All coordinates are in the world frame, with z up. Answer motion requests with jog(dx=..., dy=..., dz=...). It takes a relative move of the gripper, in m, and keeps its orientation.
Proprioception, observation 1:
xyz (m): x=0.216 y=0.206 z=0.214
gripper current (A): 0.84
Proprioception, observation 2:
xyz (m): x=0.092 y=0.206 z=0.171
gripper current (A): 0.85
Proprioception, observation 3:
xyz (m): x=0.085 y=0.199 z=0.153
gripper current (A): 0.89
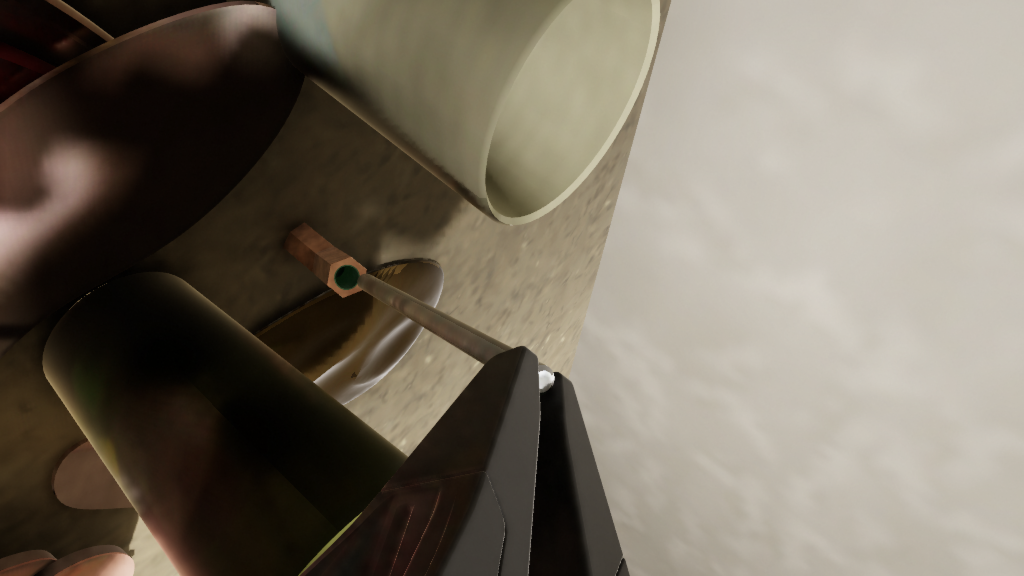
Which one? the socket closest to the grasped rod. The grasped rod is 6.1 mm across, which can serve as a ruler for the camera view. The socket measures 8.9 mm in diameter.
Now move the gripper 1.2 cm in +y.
jog(dx=0.000, dy=0.012, dz=0.000)
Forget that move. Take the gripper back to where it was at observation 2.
jog(dx=0.007, dy=0.007, dz=0.018)
